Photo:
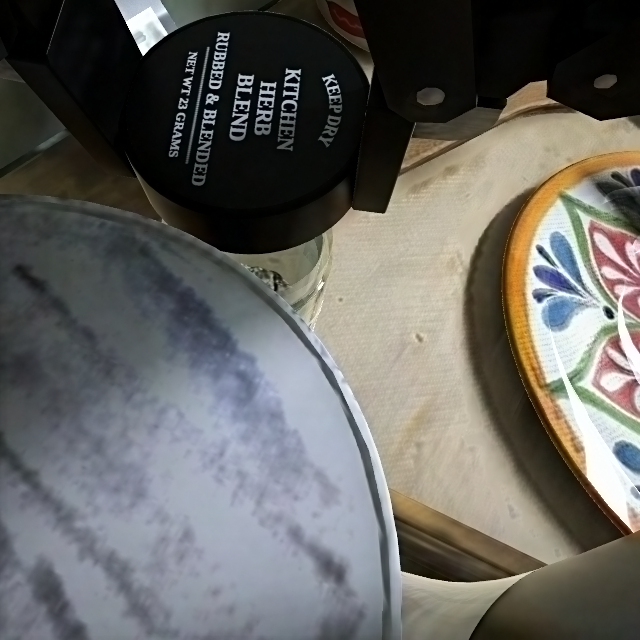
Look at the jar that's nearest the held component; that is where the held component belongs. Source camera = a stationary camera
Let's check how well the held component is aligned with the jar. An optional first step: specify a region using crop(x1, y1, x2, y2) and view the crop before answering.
crop(30, 0, 400, 370)
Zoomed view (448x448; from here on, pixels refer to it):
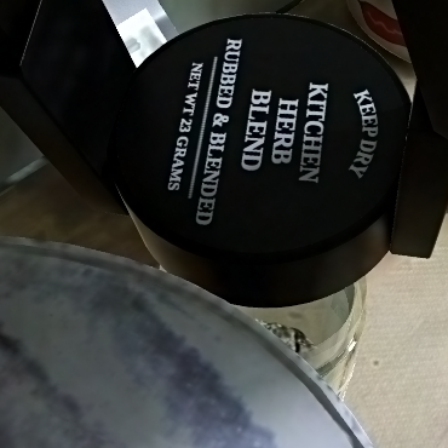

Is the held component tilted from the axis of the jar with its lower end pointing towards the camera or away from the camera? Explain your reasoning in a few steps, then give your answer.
Lower end at (272, 184)
10 mm back along its center line: (265, 144)
If it were straight, that would be at (275, 137)
The difference has a component of 7.4 px towards the camera
At about 4.16 px/mm, that's 7.4 / 4.16 = 1.8 mm
Its upper end leans asin(1.8 / 10) = 10° that way, so its lower end points away from the camera
Final answer: Away

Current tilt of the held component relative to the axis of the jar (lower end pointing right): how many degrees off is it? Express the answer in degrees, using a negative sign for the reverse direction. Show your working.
Lower end at (272, 184)
10 mm back along its center line: (265, 144)
If it were straight, that would be at (275, 137)
The difference has a component of 9.0 px left
At about 6.23 px/mm, that's 9.0 / 6.23 = 1.4 mm
Its upper end leans asin(1.4 / 10) = 8° that way, so its lower end points right
Final answer: 8

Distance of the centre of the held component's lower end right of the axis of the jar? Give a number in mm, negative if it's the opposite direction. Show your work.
Lower end at (272, 184), jar at (265, 276)
Gap along the axis ≈ 25.8 mm
Pushed straight on, it lands at (266, 277)
Its miss has a component of 1.0 px right
Scale that way ≈ 4.74 px/mm
Offset = 1.0 / 4.74 = 0.2 mm
Final answer: 0.2

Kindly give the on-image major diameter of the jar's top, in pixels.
207 px

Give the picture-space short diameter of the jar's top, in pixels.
161 px

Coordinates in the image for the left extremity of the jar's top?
(158, 267)

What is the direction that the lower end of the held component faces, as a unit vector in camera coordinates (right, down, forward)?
[-0.01, 0.33, 0.94]

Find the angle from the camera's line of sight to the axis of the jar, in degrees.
39°

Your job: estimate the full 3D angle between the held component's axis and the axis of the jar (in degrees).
13°
